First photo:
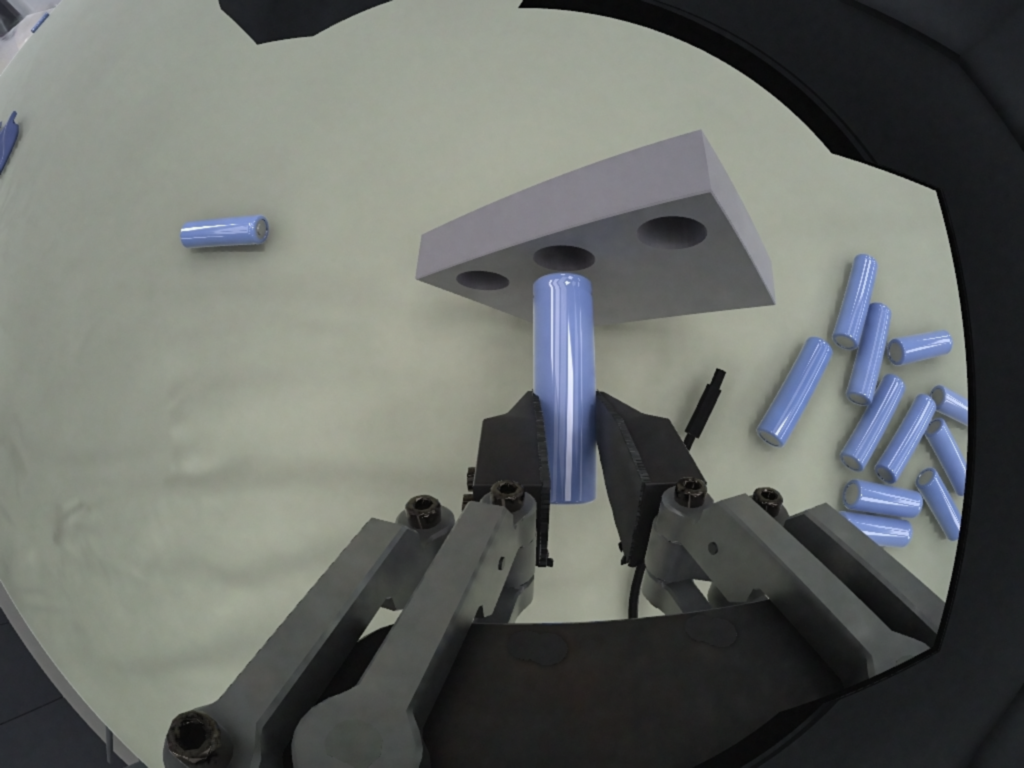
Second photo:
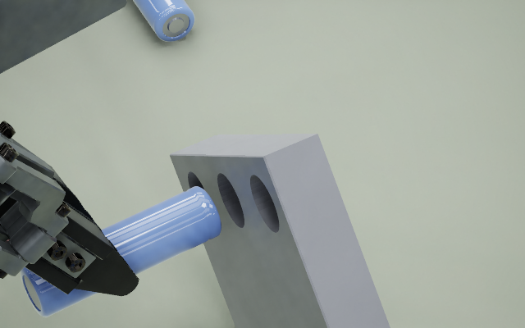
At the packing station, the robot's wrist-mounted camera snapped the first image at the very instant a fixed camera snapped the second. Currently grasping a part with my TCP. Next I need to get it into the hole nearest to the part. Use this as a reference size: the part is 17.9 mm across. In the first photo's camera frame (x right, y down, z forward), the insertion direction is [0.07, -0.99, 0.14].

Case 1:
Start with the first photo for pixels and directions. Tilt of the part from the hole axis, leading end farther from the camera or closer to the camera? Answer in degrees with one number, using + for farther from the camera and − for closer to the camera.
1
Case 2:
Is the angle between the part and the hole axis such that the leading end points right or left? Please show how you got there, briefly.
Leading end at (562, 282)
50 mm back along its center line: (565, 449)
If it were straight, that would be at (553, 448)
The difference has a component of 11.3 px right
At about 3.5 px/mm, that's 11.3 / 3.5 = 3.2 mm
Its rear end leans asin(3.2 / 50) = 4° that way, so its leading end points left
Final answer: left
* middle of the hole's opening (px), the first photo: (564, 259)
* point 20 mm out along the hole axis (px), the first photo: (561, 320)
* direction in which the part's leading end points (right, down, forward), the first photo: [0.01, -0.99, 0.15]
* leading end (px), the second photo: (209, 209)
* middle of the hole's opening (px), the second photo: (230, 200)
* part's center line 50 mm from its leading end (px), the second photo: (73, 273)
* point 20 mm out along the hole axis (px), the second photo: (176, 223)
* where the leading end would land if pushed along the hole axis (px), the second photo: (230, 200)
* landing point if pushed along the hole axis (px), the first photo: (563, 259)
